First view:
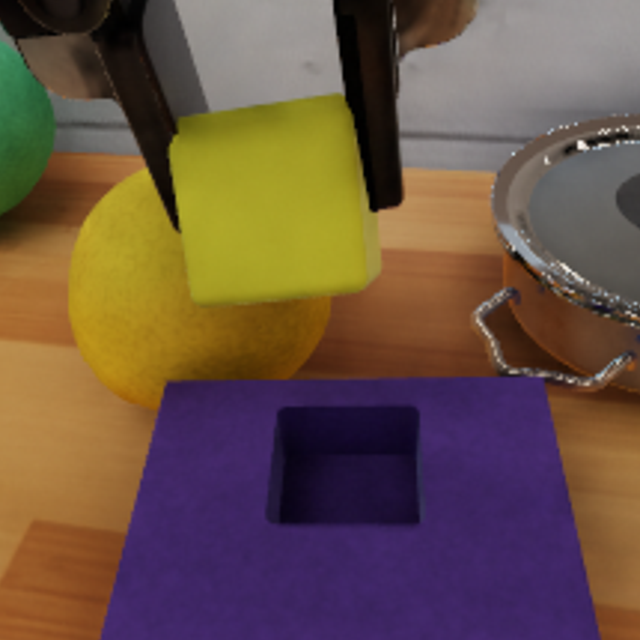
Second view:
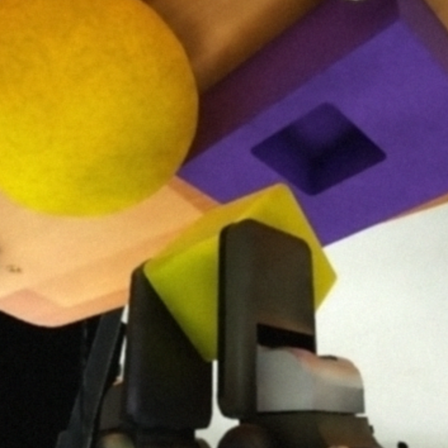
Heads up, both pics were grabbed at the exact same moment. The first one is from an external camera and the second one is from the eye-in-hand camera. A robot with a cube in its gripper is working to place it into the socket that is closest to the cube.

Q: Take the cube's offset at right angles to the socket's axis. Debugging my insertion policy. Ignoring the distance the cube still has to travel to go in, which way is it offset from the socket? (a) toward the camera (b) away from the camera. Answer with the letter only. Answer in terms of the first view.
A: b

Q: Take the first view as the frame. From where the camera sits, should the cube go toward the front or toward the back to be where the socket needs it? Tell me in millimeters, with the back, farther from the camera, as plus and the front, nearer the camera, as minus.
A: -12 mm

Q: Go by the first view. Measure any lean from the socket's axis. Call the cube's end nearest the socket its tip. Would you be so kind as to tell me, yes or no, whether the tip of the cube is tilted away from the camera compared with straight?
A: No

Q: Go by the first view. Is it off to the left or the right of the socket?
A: left

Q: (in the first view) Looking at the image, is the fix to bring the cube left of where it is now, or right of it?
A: The fix is to bring it right.

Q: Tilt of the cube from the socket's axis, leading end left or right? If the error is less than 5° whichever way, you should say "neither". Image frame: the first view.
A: neither

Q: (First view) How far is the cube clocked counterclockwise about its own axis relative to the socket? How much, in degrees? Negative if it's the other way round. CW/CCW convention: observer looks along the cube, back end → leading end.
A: -4

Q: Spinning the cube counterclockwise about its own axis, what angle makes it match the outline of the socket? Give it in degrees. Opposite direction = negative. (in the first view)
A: 4
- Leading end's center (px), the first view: (294, 292)
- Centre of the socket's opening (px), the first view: (346, 461)
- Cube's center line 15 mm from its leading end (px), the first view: (284, 204)
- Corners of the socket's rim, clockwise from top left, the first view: (277, 406), (418, 405), (426, 525), (264, 524)
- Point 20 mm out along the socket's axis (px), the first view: (342, 391)
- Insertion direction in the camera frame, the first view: [0.07, 0.66, 0.75]
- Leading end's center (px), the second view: (270, 243)
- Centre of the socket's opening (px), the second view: (318, 154)
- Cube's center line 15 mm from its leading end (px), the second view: (242, 274)
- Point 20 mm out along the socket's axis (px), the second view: (320, 207)
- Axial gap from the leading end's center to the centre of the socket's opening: 34 mm
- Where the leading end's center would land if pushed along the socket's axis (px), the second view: (274, 147)
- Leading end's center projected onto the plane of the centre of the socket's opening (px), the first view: (308, 421)
